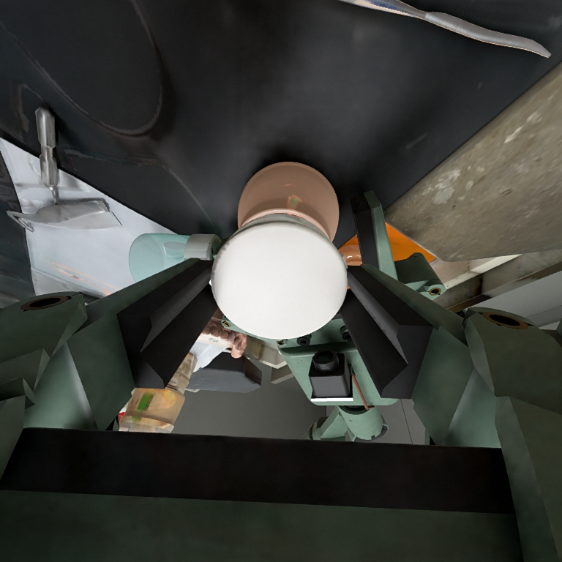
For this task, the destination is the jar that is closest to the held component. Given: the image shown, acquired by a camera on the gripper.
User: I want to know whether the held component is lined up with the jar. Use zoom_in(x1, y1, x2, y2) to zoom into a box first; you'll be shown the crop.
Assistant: zoom_in(130, 140, 330, 340)
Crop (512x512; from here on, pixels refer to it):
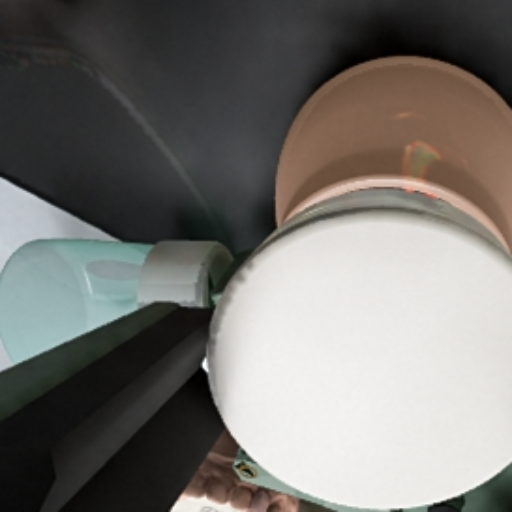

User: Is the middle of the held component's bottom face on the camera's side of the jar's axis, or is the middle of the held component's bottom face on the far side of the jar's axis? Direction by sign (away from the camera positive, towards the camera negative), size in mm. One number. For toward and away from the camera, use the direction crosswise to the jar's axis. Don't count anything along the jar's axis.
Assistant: 3

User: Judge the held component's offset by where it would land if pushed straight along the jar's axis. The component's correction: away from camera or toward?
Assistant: Toward the camera.

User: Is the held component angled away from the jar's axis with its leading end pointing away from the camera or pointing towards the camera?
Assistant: Away
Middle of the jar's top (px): (390, 290)
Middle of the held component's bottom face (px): (383, 336)
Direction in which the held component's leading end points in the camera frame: [0.02, -0.50, 0.86]
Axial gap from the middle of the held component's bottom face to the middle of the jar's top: 11 mm
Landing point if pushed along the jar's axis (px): (388, 301)
